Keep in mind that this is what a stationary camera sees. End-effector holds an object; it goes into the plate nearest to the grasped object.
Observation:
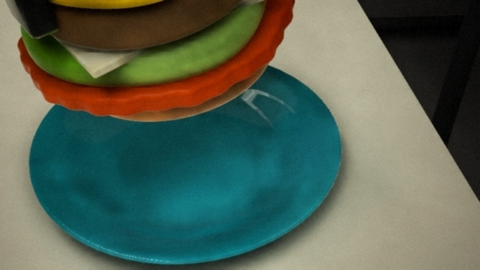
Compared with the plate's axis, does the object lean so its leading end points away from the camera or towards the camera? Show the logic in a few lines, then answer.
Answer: If it were straight, the object would be seen about 56° from end-on
It's seen about 54° from end-on
Its top leans 56 - 54 = 2° towards the camera, so its leading end points away from the camera
So: away

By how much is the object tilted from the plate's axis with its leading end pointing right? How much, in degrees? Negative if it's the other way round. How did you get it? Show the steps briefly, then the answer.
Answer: Leading end at (174, 57)
10 mm back along its center line: (166, 30)
If it were straight, that would be at (173, 28)
The difference has a component of 6.6 px left
At about 3.49 px/mm, that's 6.6 / 3.49 = 1.9 mm
Its top leans asin(1.9 / 10) = 11° that way, so its leading end points right
So: 11

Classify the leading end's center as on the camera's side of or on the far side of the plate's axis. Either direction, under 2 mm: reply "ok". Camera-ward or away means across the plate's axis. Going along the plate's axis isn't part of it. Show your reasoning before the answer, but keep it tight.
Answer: Leading end at (174, 57), plate at (182, 149)
Gap along the axis ≈ 35.0 mm
Pushed straight in, it lands at (179, 150)
Its miss has a component of 1.6 px towards the camera
Scale that way ≈ 2.0 px/mm
Offset = 1.6 / 2.0 = 0.8 mm
So: ok
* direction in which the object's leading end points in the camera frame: [0.18, 0.73, 0.66]
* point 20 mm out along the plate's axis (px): (180, 97)
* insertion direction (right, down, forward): [0.00, 0.79, 0.62]
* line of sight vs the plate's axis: 51°
